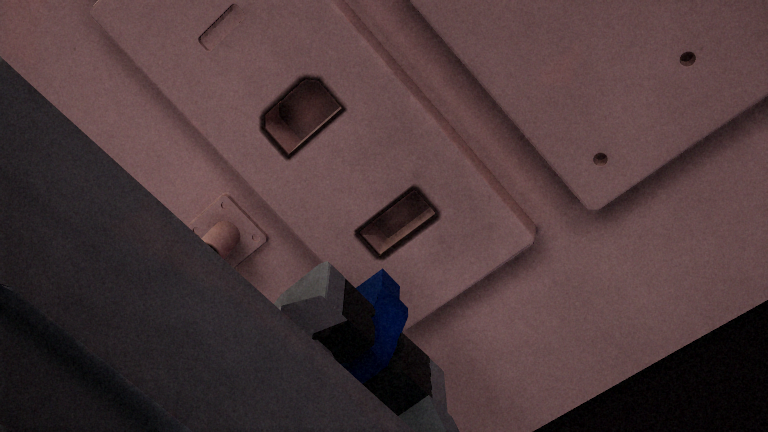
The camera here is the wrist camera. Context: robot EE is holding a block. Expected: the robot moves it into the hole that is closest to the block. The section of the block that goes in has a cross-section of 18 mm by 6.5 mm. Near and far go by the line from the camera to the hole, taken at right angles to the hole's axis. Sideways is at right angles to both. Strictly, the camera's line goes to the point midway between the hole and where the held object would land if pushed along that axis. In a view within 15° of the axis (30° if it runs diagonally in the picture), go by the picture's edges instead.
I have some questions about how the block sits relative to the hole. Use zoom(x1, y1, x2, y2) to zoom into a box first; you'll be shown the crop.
zoom(270, 130, 560, 420)
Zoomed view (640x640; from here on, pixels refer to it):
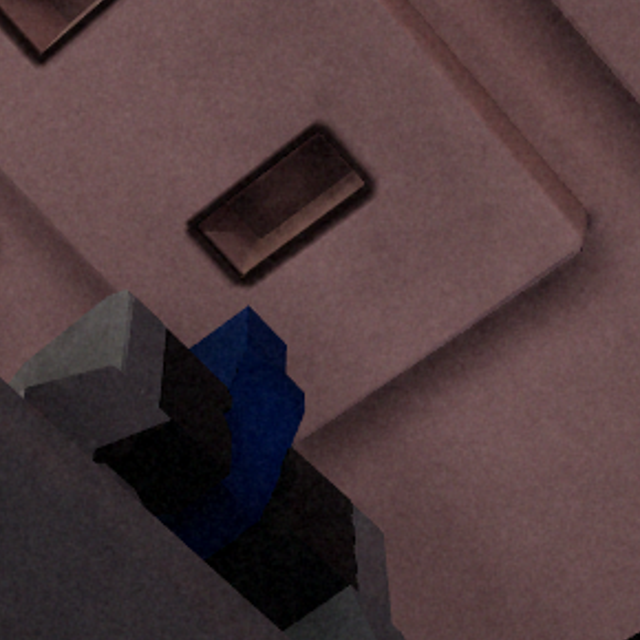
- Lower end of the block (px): [205, 370]
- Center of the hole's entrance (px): [279, 207]
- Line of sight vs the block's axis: 33 deg
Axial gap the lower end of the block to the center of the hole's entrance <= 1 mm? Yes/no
No
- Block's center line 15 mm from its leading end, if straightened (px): [170, 444]
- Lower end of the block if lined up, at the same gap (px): [227, 315]
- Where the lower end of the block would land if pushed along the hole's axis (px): [258, 257]
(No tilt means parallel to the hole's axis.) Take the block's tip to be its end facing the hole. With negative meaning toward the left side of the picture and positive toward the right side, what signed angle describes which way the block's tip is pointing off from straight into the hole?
-11°
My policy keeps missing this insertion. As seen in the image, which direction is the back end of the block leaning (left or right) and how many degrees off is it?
Right, 11 degrees
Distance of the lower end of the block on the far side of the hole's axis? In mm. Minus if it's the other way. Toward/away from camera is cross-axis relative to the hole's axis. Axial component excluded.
7.3
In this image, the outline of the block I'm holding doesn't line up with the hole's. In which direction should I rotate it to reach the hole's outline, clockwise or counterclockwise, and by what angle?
Counterclockwise, 2°.
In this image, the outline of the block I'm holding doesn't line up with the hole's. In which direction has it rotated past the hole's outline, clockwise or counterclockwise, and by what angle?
Clockwise, 2°.
